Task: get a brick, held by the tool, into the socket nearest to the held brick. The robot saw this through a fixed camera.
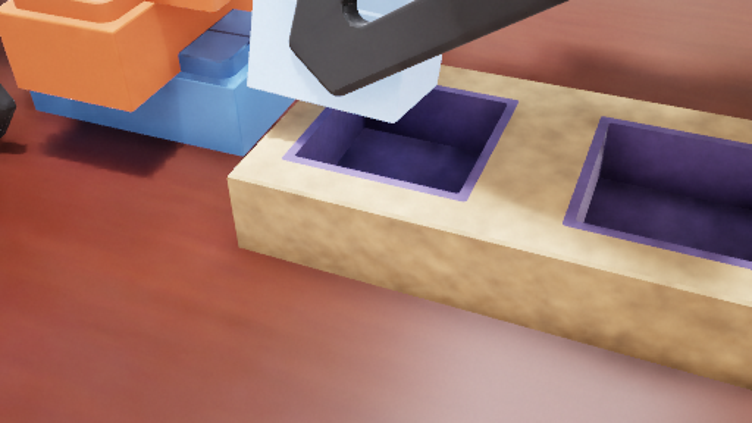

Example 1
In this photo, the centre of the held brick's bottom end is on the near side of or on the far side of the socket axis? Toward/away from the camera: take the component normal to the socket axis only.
far side
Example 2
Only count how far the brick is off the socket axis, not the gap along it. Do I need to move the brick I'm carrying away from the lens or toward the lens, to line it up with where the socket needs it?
I need to move it toward the lens.
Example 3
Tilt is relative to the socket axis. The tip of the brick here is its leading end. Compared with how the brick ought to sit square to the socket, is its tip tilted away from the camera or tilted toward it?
Toward it
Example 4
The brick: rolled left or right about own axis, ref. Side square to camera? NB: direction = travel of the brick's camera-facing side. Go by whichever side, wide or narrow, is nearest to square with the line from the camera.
left
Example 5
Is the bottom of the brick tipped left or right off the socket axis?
left
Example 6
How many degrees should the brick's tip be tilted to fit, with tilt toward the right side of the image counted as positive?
9°
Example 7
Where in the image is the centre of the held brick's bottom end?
(347,85)
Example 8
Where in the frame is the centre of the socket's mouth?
(405,128)
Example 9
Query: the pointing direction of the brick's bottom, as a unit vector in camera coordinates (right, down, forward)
[-0.14, 0.89, 0.43]
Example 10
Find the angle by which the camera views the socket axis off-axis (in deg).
57
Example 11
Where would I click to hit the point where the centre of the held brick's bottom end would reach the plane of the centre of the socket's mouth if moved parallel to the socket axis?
(348,112)
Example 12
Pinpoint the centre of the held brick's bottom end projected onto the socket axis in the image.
(405,101)
